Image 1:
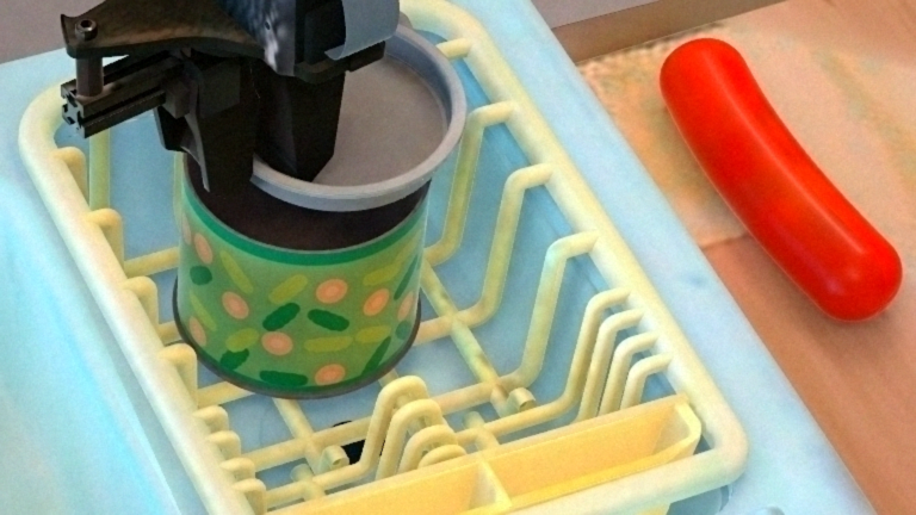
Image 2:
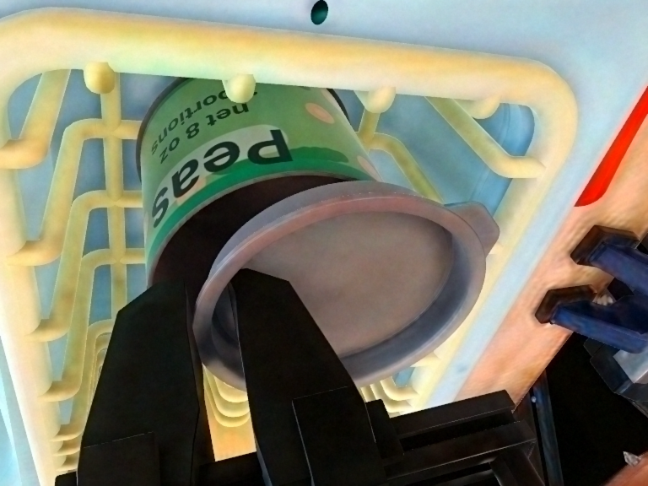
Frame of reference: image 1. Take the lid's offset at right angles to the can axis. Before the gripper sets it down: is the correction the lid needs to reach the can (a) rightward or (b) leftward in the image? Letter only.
b

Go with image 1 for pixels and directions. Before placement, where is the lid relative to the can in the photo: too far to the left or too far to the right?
It's too far to the right.

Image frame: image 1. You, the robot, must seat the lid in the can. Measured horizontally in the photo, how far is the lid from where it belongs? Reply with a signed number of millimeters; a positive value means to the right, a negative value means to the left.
+6 mm

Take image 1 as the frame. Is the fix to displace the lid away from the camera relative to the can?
No

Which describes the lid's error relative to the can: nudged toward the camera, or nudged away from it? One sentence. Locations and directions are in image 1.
It's nudged away from the camera.
